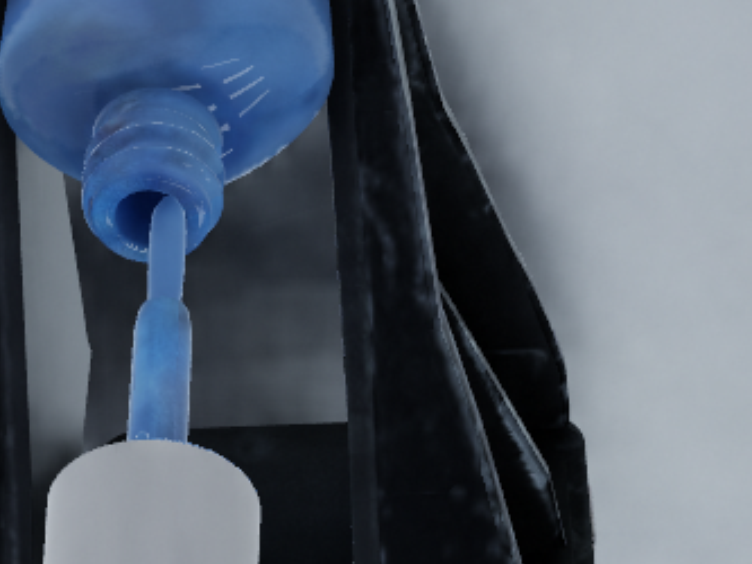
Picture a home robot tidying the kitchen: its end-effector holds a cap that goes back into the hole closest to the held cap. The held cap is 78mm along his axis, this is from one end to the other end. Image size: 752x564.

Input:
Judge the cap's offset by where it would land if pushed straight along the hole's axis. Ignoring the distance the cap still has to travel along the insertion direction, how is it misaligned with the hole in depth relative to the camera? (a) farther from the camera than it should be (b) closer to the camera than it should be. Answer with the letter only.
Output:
b
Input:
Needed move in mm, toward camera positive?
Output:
-2.4 mm
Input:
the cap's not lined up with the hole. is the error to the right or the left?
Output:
to the right
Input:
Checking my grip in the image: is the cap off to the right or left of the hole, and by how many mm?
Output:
Right, 1.6 mm
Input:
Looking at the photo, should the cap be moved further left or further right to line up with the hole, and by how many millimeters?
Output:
Further left, 1.6 mm
